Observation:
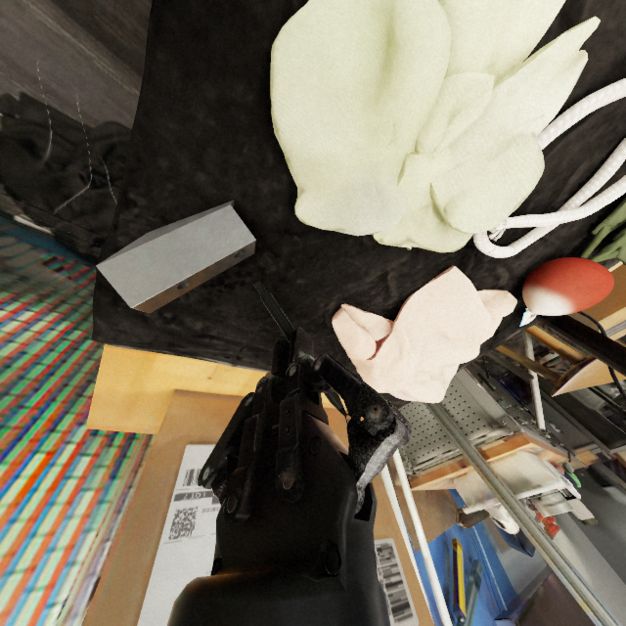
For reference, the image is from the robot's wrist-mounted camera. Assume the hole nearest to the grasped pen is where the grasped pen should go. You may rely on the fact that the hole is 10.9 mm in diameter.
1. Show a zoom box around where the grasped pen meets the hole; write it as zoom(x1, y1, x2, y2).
zoom(200, 220, 300, 320)
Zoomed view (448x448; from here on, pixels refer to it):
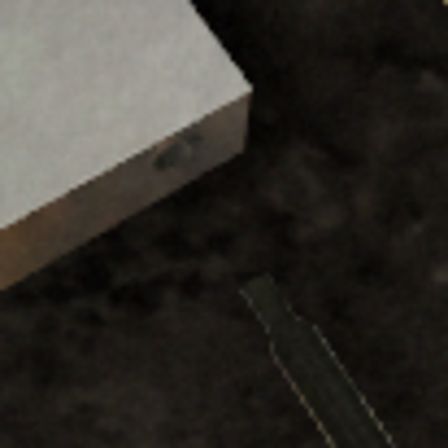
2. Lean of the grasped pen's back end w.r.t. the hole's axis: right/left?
Left
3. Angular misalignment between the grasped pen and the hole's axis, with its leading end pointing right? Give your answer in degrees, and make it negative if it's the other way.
3
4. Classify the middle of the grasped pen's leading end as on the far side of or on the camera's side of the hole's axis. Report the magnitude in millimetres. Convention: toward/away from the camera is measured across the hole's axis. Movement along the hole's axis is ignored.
Unclear from this view: probably between 3.0 mm to the camera's side and 7.0 mm to the far side. A closer look or another angle would help.
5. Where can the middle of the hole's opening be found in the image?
(178, 152)
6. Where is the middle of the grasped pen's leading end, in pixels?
(254, 282)
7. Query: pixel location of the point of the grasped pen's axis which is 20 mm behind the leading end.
(312, 369)
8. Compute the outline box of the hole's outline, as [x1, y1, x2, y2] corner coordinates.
[153, 133, 203, 170]
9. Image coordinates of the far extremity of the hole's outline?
(184, 160)
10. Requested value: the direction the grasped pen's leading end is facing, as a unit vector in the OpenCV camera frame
[-0.55, -0.83, -0.07]
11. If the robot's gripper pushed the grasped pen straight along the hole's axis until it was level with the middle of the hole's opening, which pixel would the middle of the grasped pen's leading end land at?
(167, 165)
